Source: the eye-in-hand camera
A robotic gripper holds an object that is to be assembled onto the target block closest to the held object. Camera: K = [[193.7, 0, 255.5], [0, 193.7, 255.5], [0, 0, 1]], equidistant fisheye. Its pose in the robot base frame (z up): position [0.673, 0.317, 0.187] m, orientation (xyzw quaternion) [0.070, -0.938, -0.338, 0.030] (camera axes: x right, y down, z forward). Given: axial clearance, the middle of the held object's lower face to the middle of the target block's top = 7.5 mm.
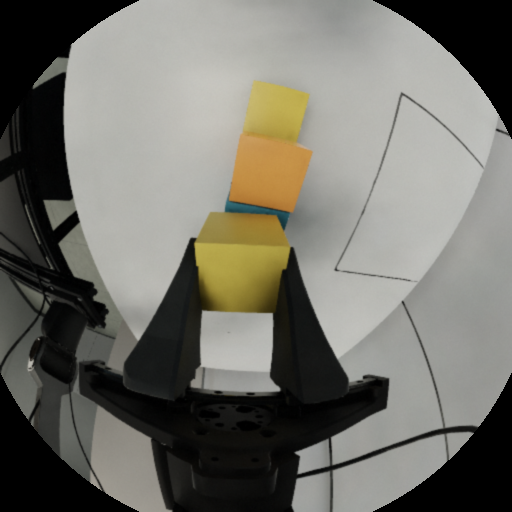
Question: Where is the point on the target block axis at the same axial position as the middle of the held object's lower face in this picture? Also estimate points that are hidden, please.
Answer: (252, 240)
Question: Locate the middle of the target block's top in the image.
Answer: (252, 234)
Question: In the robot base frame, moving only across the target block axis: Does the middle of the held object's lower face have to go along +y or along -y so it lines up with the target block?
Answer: -y
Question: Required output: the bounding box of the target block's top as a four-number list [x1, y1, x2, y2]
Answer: [218, 201, 290, 261]
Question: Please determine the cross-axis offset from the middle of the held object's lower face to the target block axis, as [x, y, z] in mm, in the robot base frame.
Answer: [-6.3, -2.6, 0.0]
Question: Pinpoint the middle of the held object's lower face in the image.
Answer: (241, 243)
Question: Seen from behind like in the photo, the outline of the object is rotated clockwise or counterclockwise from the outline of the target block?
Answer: counterclockwise
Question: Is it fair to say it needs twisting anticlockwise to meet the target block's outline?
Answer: No
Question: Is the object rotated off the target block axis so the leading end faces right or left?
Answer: Left
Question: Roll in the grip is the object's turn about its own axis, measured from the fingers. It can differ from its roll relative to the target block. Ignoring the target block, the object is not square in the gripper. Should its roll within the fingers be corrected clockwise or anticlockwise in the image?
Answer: Clockwise
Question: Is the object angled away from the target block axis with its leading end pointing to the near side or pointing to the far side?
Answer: Far side
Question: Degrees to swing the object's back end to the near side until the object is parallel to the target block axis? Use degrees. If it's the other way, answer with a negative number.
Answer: -9
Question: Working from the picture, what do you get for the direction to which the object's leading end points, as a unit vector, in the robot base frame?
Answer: [0.02, 0.15, -0.99]
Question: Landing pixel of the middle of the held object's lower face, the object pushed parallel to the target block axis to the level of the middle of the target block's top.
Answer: (242, 236)
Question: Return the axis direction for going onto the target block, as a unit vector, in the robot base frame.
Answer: [0.00, 0.00, -1.00]
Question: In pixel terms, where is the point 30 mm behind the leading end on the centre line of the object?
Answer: (241, 270)
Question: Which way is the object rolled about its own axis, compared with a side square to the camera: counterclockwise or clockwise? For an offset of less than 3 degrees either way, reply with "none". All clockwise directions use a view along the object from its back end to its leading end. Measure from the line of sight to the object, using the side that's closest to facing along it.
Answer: none
